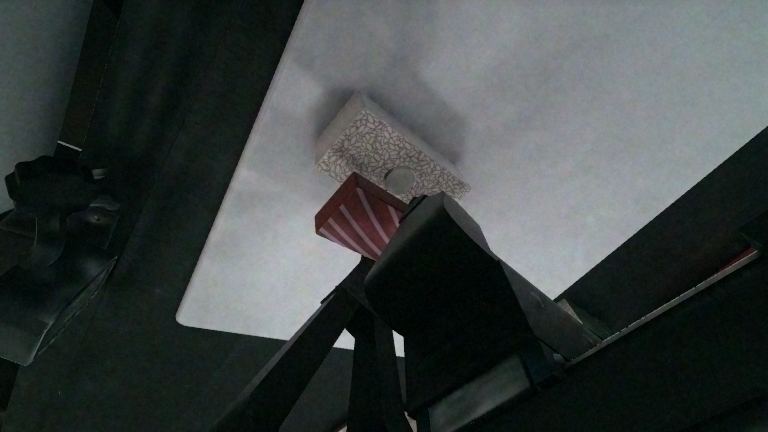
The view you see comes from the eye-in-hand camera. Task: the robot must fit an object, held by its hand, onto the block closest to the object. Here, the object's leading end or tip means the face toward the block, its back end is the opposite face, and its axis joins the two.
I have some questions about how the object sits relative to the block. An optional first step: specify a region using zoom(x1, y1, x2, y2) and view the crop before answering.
zoom(260, 140, 480, 360)
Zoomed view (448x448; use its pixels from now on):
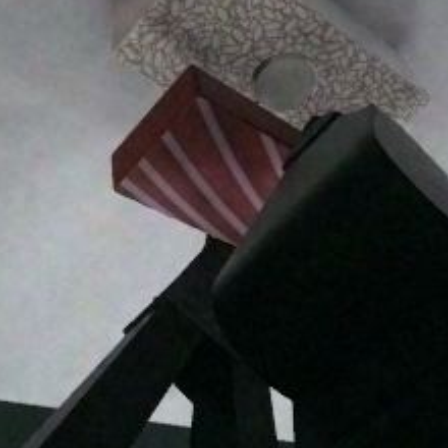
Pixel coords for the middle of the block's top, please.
(285, 85)
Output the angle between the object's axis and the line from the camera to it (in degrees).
46.4
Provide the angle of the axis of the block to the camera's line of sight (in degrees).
36.1
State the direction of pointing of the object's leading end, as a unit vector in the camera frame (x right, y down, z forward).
[-0.21, -0.64, 0.74]
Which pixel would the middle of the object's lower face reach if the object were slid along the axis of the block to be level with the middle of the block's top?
(270, 119)
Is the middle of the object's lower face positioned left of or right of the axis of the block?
left
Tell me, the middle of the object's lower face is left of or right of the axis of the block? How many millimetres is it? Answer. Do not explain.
6 mm left
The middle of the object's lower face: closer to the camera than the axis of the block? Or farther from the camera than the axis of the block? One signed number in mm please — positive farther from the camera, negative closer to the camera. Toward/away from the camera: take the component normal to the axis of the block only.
8
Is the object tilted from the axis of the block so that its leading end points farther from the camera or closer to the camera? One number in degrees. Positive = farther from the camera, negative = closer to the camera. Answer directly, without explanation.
-1.7
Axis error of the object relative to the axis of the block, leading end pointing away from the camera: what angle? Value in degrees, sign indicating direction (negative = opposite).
-1.7
